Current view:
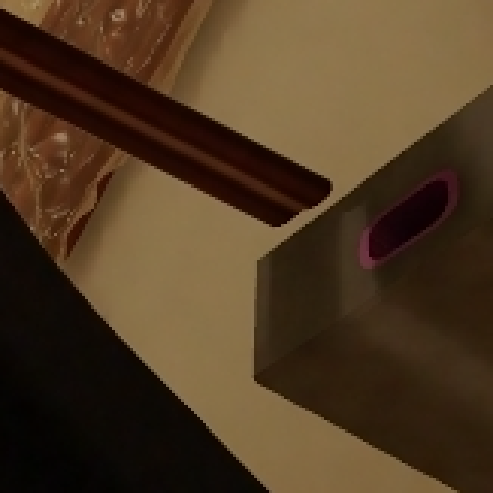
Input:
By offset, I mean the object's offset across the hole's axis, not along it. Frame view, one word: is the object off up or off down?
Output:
down
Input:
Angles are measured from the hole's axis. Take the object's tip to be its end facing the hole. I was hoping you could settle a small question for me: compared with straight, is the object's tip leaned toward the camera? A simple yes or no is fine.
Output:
No
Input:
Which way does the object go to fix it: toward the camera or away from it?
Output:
Toward the camera, 6.6 mm.
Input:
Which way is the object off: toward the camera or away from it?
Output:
Away from the camera, 6.6 mm.
